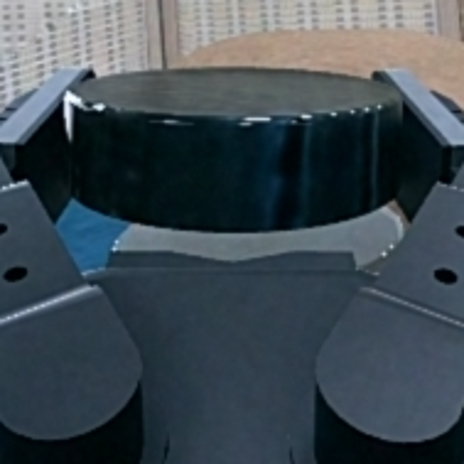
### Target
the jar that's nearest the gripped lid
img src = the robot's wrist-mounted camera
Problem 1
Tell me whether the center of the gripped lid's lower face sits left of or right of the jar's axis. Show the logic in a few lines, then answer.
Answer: Lower end at [233, 173], jar at [257, 227]
Gap along the axis ≈ 11.8 mm
Pushed straight on, it lands at [238, 234]
Its miss has a component of 19.4 px left
Scale that way ≈ 5.01 px/mm
Offset = 19.4 / 5.01 = 3.9 mm
Answer: Left
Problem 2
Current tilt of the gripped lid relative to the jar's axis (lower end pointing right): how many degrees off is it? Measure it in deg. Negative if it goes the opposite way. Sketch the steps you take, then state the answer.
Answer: Lower end at [233, 173]
10 mm back along its center line: [233, 123]
If it were straight, that would be at [228, 123]
The difference has a component of 4.7 px right
At about 5.05 px/mm, that's 4.7 / 5.05 = 0.9 mm
Its tail end leans asin(0.9 / 10) = 5° that way, so its lower end points left
Answer: -5
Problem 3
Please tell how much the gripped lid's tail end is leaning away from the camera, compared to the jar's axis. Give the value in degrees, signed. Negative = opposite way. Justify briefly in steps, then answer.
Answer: If it were straight, the gripped lid would be seen about 76° from end-on
It's seen about 74° from end-on
Its tail end leans 76 - 74 = 2° towards the camera, so its lower end points away from the camera
Answer: -2
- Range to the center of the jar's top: 14.5 cm
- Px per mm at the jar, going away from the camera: 1.7
